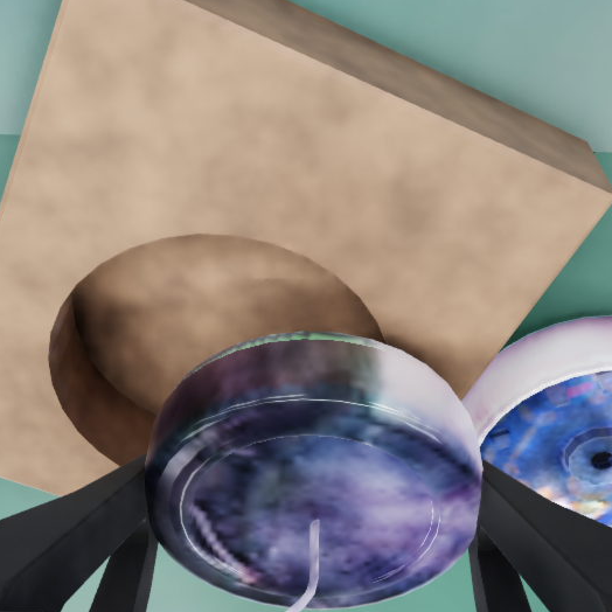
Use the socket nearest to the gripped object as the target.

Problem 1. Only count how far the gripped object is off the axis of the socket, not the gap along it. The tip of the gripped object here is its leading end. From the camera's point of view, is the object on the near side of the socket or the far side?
The far side.

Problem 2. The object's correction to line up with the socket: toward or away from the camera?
Toward

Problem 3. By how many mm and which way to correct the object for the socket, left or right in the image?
20 mm left

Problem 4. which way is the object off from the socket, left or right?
right

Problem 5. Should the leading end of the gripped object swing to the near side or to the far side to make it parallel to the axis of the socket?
Far side

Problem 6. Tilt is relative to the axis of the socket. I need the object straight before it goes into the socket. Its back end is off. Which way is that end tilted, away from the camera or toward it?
Away from the camera.

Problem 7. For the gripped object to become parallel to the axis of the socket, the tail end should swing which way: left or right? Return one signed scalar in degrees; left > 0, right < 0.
0

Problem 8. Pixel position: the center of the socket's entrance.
(219, 379)

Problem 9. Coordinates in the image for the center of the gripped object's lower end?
(313, 446)

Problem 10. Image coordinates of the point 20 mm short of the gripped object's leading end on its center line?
(311, 530)

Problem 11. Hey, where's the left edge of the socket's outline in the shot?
(48, 365)

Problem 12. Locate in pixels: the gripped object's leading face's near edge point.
(329, 330)

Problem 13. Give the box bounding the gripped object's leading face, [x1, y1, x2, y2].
[158, 330, 470, 541]

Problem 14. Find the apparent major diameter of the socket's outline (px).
343

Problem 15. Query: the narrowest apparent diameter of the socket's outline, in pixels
259

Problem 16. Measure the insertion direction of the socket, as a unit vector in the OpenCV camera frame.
[0.03, -0.56, 0.83]

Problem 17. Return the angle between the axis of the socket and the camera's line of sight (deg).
41

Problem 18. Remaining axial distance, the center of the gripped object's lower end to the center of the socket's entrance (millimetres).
5 mm

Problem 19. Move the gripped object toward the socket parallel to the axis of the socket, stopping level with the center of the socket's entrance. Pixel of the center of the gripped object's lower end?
(314, 428)
